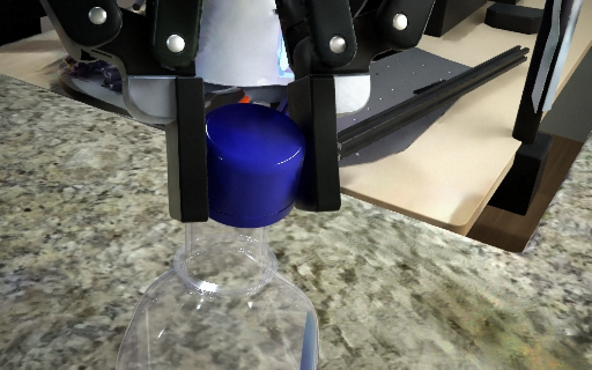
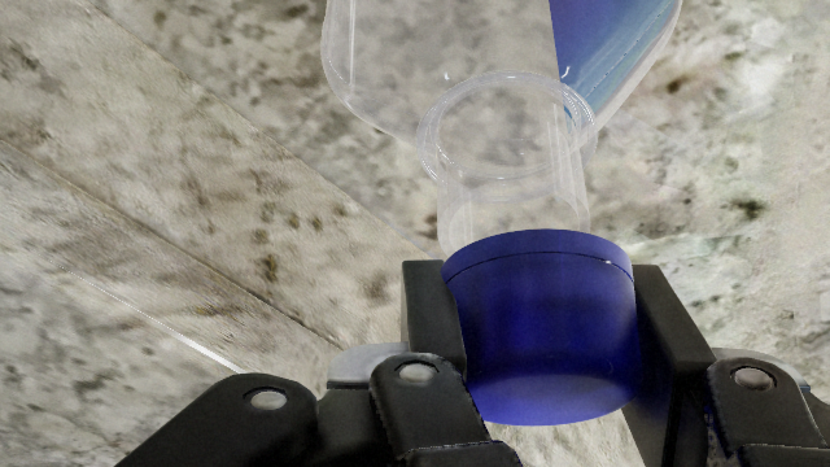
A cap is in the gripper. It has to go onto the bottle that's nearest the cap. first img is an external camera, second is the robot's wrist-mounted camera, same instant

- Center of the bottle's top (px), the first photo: [228, 204]
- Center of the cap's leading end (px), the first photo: [242, 191]
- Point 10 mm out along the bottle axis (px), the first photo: [229, 175]
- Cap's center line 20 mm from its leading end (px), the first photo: [251, 136]
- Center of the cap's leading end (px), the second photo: [534, 272]
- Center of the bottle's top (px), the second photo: [513, 231]
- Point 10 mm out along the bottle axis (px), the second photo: [517, 279]
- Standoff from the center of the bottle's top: 6.1 mm
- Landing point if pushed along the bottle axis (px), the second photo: [531, 244]
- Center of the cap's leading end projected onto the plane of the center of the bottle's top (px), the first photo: [241, 208]
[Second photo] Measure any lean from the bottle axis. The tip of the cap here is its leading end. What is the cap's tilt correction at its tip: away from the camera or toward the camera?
The tip needs 12° away from the camera.
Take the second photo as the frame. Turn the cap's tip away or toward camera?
away
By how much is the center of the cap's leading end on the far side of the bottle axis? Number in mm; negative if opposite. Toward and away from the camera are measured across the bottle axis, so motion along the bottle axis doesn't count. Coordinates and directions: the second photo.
3.7
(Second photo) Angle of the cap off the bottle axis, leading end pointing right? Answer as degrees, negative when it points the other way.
1
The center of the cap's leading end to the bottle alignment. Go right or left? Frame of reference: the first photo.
Left
